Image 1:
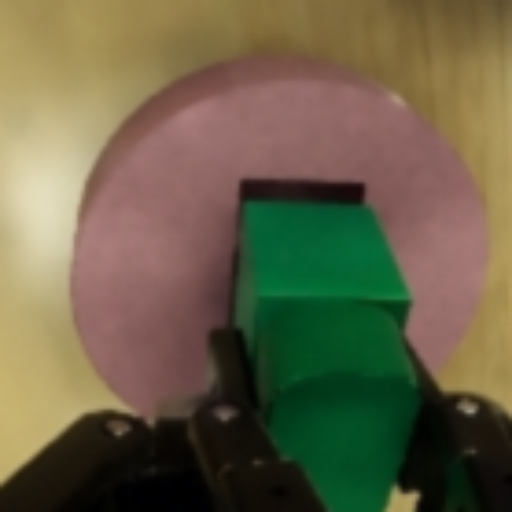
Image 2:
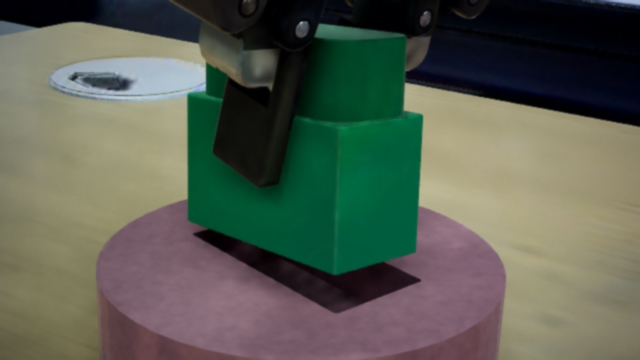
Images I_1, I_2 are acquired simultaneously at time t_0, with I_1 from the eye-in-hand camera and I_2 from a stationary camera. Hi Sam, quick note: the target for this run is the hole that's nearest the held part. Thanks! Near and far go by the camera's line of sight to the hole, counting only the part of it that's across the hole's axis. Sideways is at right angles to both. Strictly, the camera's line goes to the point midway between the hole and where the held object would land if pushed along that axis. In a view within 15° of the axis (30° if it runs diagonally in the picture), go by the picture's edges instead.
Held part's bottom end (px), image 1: [295, 309]
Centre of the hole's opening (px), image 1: [289, 292]
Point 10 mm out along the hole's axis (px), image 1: [297, 312]
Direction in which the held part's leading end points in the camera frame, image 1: [-0.03, -0.60, 0.80]
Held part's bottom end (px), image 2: [297, 235]
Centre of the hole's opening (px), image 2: [302, 256]
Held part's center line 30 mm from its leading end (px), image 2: [299, 131]
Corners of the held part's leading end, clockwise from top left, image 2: [186, 220], [267, 203], [417, 252], [334, 276]
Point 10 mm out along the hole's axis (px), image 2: [303, 223]
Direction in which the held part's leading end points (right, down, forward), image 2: [-0.03, 0.97, 0.24]
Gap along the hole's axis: 6 mm
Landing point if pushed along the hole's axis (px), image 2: [296, 254]
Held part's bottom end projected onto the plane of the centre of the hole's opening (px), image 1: [291, 298]

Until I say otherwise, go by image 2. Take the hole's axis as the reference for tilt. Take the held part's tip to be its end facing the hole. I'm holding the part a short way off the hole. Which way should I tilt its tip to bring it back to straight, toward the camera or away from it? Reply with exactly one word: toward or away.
away

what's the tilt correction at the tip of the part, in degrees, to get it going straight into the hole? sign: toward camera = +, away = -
-6°

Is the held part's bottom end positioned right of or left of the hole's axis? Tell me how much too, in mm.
Left, 2 mm

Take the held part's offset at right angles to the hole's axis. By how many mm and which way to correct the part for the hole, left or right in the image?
2 mm right

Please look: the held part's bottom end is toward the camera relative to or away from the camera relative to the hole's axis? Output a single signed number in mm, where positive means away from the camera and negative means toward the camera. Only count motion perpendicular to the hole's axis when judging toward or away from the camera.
1

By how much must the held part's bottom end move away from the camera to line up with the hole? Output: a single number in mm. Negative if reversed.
-1

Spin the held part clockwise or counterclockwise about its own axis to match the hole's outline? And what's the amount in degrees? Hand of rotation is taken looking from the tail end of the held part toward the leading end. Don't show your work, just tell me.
Clockwise, 2°

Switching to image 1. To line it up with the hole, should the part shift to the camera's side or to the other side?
the camera's side

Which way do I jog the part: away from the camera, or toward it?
toward
